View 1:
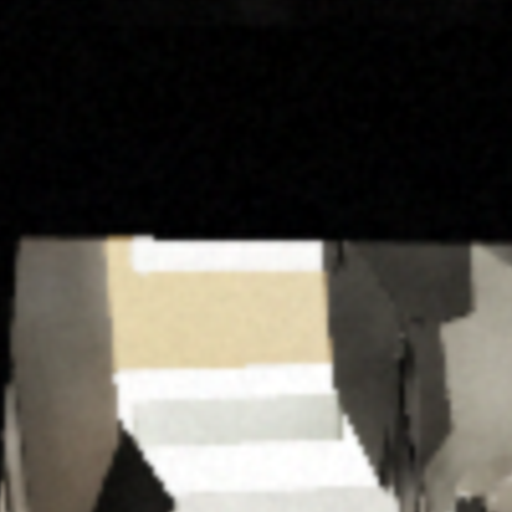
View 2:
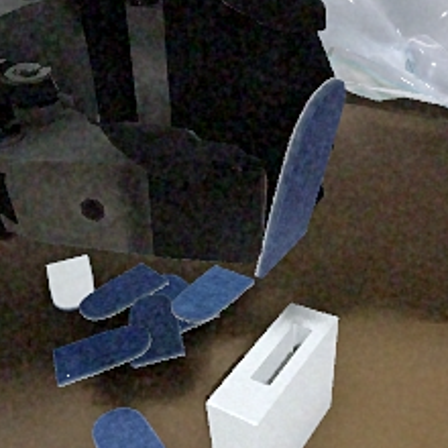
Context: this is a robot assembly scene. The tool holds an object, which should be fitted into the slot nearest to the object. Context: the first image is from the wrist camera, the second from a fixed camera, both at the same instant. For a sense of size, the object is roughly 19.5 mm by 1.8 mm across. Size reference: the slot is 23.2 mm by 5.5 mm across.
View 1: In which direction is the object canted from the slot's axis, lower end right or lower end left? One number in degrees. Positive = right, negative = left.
-1
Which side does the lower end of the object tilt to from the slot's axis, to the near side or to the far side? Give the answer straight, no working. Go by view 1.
near side
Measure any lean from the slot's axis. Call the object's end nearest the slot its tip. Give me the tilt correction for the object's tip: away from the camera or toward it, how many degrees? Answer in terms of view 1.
Away from the camera, 14°
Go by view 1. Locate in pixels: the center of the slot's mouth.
(236,420)
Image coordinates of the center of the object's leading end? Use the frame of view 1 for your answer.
(233,265)
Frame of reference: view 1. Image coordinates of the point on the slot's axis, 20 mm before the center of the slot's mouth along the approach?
(232,321)
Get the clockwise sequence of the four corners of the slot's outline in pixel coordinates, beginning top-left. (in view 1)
(129,400), (341,392), (345,440), (128,449)
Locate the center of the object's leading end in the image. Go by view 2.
(281,253)
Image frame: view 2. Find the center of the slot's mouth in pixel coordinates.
(282,353)
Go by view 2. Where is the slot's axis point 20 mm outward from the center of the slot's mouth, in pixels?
(282,291)
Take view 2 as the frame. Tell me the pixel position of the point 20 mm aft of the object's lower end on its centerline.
(303,173)
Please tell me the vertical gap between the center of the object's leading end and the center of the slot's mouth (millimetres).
30.3 mm
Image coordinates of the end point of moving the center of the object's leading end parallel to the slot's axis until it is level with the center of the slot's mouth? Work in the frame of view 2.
(281,354)
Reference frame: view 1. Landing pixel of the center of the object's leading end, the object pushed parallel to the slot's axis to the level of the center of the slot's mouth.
(239,420)
